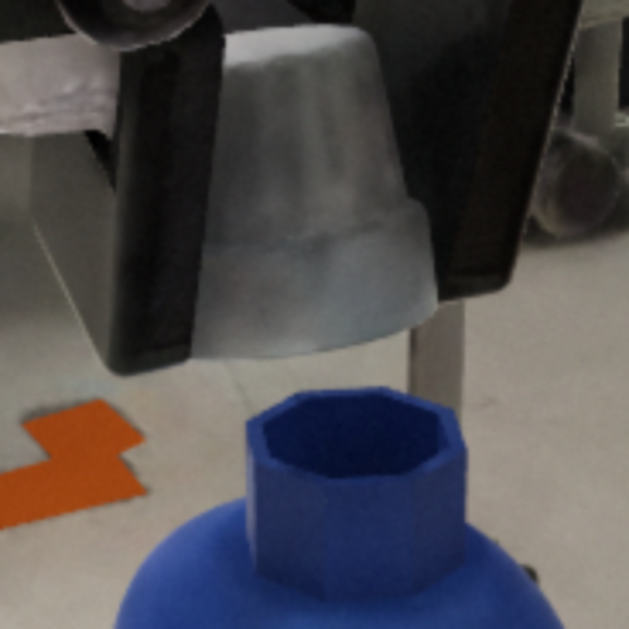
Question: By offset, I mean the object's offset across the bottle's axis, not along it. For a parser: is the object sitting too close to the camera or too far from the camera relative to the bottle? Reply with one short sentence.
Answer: It is too close to the camera.
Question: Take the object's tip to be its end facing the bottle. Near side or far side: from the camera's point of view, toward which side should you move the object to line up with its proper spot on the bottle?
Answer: Far side
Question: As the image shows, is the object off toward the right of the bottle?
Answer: No
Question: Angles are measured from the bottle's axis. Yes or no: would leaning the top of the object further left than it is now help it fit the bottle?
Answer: no
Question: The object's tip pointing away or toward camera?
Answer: toward
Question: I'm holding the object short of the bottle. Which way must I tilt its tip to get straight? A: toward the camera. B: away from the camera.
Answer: B
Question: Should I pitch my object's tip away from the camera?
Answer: Yes.
